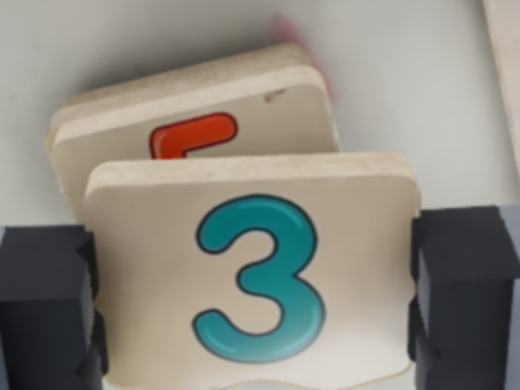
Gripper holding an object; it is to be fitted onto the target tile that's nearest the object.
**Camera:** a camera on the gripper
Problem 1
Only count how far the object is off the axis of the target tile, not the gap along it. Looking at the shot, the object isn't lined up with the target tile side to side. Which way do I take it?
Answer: Left
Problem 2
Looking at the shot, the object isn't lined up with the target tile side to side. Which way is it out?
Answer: Right
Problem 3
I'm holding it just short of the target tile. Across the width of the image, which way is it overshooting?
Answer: To the right.
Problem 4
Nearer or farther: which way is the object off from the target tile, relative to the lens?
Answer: Nearer
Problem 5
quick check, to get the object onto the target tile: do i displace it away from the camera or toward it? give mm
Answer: away from the camera, 3.2 mm
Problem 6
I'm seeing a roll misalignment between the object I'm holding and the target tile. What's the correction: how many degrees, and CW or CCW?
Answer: 13° CCW
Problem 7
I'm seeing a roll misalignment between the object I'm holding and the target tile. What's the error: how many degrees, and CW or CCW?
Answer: 13° CW
